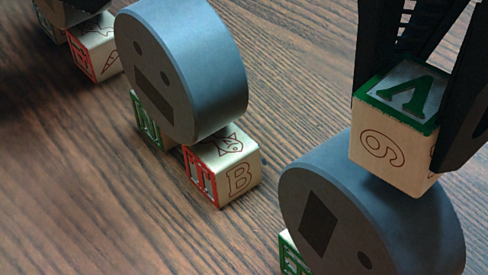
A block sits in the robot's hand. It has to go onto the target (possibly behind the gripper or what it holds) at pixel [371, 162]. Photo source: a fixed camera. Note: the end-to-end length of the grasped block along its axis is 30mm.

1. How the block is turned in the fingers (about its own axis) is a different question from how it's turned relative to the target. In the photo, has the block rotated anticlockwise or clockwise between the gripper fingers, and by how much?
It has rotated 8.3° anticlockwise between the fingers.
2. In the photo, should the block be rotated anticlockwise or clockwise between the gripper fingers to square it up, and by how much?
It should be rotated 8.3° clockwise between the fingers.
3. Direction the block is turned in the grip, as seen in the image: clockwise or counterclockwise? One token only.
counterclockwise
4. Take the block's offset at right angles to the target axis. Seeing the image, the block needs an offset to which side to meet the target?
The left
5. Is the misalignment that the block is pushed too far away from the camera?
No
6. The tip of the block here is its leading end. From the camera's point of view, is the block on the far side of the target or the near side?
The near side
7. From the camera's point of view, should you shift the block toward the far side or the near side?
The far side
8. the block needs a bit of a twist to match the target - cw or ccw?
cw
